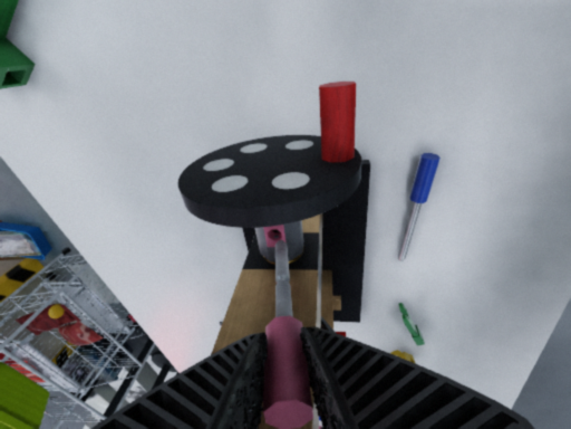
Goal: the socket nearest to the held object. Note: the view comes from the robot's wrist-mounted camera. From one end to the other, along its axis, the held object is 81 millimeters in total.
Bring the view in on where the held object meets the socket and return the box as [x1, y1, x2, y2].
[210, 210, 330, 330]
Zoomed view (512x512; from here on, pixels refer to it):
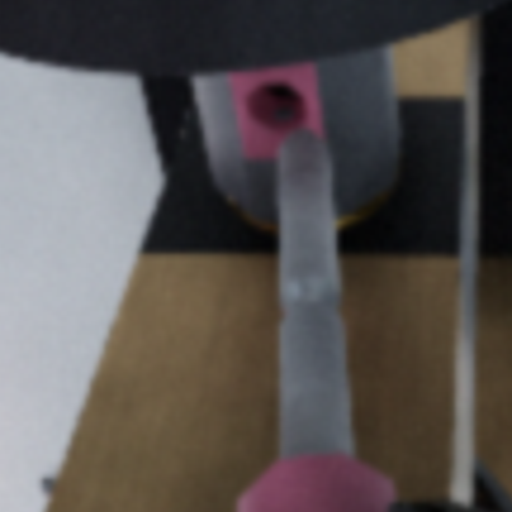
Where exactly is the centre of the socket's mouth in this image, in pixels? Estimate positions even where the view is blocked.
(277, 108)
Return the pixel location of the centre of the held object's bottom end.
(302, 138)
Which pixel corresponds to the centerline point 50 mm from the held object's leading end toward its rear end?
(317, 457)
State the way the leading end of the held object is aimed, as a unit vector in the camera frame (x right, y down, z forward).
[-0.04, -0.43, 0.90]
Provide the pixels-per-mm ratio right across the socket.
7.9
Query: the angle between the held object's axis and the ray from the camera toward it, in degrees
31°
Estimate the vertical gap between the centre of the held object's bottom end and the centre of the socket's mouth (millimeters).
4.7 mm
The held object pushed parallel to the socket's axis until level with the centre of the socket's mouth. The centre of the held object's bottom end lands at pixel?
(308, 114)
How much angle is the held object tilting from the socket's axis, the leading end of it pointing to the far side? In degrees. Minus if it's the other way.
10
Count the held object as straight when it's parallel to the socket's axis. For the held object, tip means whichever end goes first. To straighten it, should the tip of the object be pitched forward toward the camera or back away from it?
The tip should be pitched forward toward the camera.
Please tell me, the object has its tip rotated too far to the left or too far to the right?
Too far to the left.
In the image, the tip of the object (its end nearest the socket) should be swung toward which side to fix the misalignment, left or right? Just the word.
right
